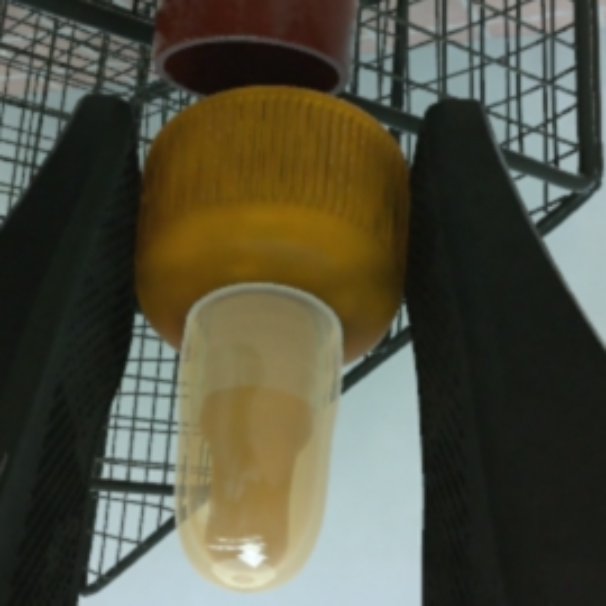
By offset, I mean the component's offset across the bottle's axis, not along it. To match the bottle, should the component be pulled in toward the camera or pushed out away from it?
Pulled in
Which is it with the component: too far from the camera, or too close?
Too far from the camera, 4.6 mm.
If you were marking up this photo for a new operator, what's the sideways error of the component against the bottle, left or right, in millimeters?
Right, 4.0 mm
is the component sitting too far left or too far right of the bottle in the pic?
too far right
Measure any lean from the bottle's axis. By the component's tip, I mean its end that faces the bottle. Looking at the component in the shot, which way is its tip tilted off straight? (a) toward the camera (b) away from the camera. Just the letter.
b
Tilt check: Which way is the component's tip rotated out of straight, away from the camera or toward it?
The tip is rotated 27.6° away from the camera.
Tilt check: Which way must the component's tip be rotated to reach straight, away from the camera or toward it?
The tip must be rotated 27.6° toward the camera.
